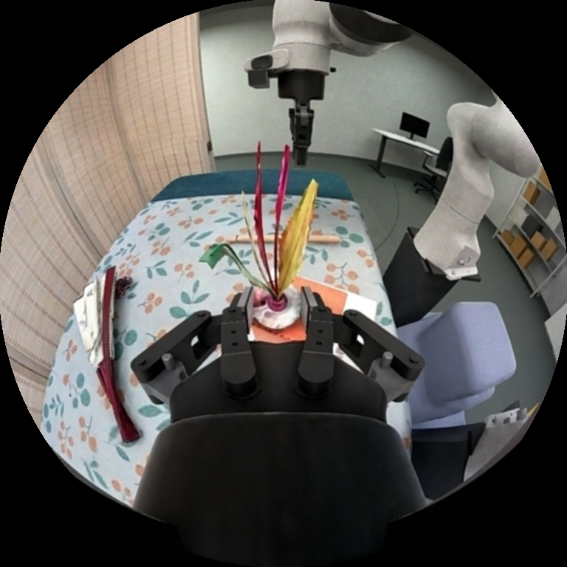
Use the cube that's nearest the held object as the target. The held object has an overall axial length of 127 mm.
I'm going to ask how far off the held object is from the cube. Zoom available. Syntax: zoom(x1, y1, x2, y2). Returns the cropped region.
zoom(40, 60, 380, 400)
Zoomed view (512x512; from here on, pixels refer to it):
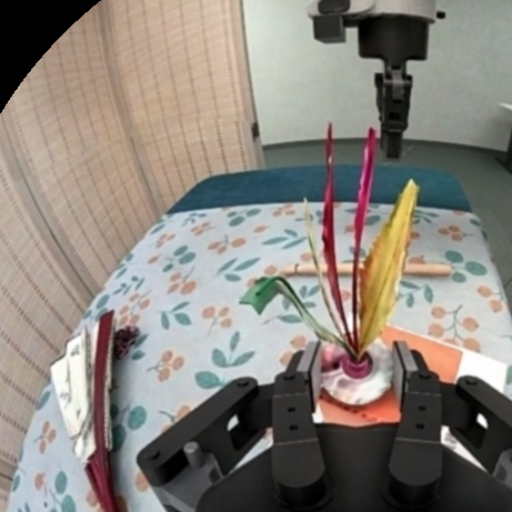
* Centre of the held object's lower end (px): (358, 372)
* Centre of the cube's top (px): (394, 372)
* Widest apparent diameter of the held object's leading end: 69 px
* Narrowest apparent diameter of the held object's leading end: 64 px
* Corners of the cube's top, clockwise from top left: (362, 315), (464, 350), (434, 445), (314, 397)
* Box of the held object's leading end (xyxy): [324, 341, 393, 405]
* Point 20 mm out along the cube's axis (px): (397, 354)
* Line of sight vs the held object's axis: 21°
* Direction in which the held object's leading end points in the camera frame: [-0.02, 0.46, 0.89]
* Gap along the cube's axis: 10.2 mm
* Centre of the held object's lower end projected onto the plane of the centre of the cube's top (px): (359, 380)
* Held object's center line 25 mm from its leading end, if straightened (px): (357, 346)
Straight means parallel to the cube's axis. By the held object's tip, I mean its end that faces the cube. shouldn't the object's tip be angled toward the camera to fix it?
yes
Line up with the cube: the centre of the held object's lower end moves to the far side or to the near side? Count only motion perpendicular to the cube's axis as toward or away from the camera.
Far side
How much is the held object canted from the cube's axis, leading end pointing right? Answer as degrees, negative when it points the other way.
-2
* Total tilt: 10°
